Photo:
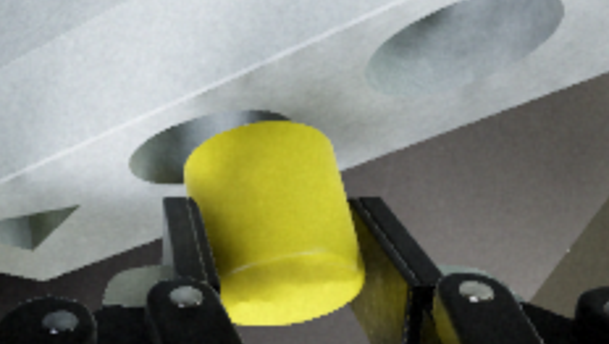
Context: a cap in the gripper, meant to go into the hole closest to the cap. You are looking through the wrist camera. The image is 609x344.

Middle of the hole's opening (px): [212, 150]
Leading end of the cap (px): [258, 164]
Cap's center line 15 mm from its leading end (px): [270, 228]
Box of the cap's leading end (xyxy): [183, 120, 332, 203]
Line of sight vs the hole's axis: 68°
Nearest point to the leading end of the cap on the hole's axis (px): [216, 168]
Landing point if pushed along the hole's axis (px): [253, 147]
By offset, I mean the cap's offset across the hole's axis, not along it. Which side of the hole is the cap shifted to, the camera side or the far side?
The far side, 4 mm.
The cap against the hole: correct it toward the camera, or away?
toward the camera
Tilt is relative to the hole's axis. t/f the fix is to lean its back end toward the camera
false
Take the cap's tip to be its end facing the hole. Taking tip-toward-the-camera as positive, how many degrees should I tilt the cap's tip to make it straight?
11 degrees
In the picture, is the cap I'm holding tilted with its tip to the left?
No
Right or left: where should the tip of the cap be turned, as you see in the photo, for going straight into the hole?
left
